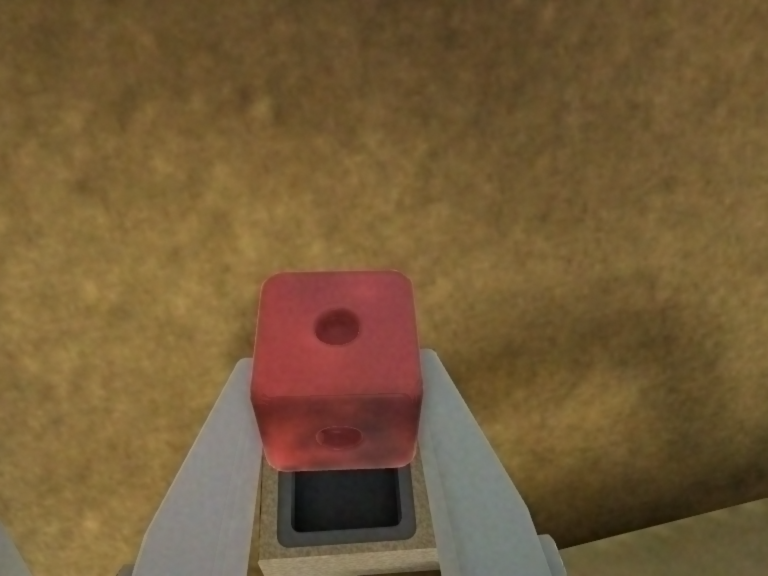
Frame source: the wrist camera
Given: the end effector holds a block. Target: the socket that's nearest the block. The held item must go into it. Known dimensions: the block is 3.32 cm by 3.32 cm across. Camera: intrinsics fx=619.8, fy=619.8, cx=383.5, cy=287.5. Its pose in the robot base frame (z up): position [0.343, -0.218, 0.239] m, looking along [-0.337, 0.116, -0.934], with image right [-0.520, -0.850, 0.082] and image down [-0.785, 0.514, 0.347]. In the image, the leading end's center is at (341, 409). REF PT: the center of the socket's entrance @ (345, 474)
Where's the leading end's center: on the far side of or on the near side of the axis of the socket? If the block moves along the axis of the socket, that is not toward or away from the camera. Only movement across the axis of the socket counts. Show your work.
Leading end at (341, 409), socket at (345, 474)
Gap along the axis ≈ 73.6 mm
Pushed straight in, it lands at (344, 504)
Its miss has a component of 30.2 px to the near side
Scale that way ≈ 2.91 px/mm
Offset = 30.2 / 2.91 = 10.4 mm
=> near side

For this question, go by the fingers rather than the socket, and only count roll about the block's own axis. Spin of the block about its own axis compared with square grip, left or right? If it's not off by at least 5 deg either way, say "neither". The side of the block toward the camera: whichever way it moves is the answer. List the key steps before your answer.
Across its leading end, its midline runs from (274, 411) to (408, 407)
Square in the fingers, that would run from (274, 412) to (408, 405)
So it's rolled about 2° left
=> neither

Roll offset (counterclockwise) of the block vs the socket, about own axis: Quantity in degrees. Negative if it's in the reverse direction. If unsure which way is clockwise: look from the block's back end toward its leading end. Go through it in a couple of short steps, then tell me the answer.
Across its leading end, its midline runs from (274, 411) to (408, 407)
Matched to the socket, that would run from (274, 413) to (408, 405)
So it's rolled about 2° clockwise
=> -2

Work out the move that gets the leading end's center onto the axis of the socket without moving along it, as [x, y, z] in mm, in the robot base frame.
[4.6, -3.4, -8.7]

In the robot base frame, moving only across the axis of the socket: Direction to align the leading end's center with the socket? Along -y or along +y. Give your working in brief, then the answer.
Move right ≈ 0.4 mm, along [-0.52, -0.85, 0.00]
Move to the far side ≈ 10.4 mm, along [0.46, -0.29, -0.84]
y: 0.4 × -0.85 + 10.4 × -0.29 = -3.4 mm
=> -y

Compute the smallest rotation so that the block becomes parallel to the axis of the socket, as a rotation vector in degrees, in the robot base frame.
[-2, -4, -1]

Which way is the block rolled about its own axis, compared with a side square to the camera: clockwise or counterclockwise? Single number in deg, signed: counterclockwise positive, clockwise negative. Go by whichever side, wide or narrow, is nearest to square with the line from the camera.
-3

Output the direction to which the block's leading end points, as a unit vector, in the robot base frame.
[-0.76, 0.44, -0.48]

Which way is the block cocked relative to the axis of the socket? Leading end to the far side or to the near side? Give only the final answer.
near side

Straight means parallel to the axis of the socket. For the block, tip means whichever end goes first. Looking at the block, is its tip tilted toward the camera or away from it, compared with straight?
toward
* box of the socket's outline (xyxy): [290, 422, 402, 533]
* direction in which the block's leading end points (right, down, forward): [-0.02, 0.66, 0.75]
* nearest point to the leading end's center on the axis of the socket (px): (342, 371)
